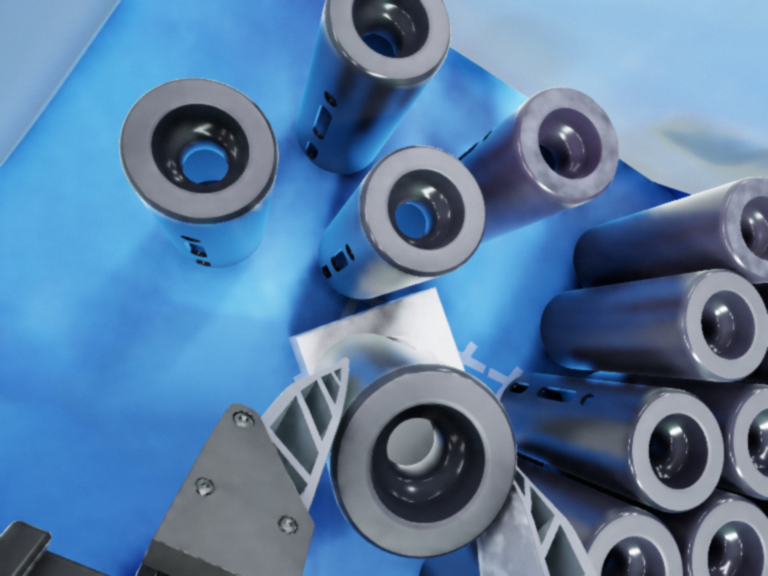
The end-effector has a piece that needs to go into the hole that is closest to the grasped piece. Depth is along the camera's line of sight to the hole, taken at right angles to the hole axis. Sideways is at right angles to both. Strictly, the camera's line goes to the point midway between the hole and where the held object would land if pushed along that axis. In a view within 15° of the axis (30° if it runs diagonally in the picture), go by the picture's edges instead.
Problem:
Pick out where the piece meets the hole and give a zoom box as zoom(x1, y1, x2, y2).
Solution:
zoom(190, 190, 570, 570)
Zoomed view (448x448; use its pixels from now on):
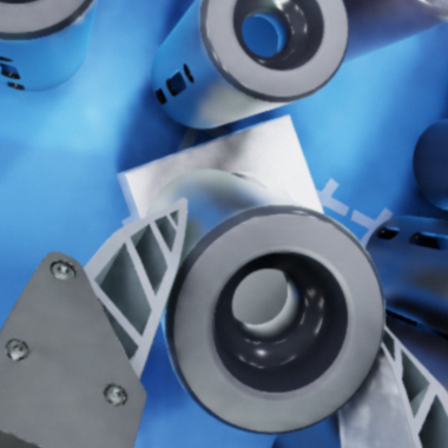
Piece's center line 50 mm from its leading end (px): (229, 259)
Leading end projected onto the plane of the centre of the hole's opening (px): (201, 230)
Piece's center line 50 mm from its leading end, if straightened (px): (242, 245)
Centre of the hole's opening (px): (243, 236)
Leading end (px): (206, 232)
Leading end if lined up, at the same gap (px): (249, 238)
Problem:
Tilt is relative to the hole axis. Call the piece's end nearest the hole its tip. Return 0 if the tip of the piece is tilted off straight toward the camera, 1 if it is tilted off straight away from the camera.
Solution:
1
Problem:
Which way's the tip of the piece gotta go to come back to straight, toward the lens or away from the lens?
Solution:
Toward
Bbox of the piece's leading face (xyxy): [142, 168, 267, 295]
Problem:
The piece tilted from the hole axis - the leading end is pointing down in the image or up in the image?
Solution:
Up
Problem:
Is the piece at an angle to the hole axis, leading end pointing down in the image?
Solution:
No
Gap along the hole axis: 8.4 mm
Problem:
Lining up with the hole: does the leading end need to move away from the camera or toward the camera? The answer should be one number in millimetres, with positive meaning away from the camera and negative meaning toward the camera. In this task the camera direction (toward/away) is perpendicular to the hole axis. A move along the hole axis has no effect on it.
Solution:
18.7
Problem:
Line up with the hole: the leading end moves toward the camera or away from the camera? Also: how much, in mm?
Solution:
Away, 18.7 mm
